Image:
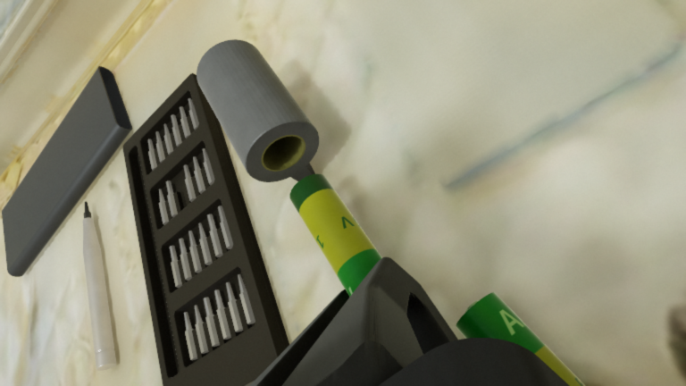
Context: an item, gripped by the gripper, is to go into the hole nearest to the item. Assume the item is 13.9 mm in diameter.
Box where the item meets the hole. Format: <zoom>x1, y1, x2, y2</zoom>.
<zoom>190, 70, 430, 310</zoom>
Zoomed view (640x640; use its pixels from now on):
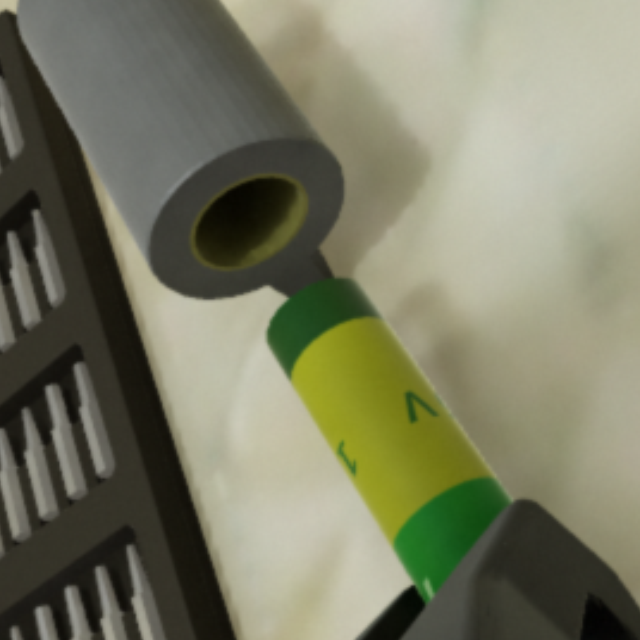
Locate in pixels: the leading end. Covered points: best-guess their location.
[315, 316]
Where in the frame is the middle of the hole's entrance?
[250, 223]
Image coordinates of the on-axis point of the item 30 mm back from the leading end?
[437, 502]
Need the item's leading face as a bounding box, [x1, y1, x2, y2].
[264, 274, 364, 355]
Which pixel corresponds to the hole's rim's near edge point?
[228, 189]
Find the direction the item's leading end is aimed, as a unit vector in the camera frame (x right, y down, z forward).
[-0.50, -0.70, 0.52]
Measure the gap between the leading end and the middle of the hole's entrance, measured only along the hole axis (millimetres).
13 mm
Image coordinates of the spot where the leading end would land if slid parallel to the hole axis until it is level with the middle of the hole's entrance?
[271, 249]
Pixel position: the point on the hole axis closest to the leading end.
[294, 292]
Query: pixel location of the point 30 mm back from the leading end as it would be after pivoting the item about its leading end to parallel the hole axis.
[437, 504]
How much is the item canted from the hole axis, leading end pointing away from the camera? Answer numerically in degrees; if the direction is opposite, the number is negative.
+1
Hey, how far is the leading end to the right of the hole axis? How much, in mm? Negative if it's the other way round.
+1
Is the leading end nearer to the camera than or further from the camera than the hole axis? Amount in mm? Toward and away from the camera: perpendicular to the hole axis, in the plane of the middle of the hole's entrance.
Further, 7 mm
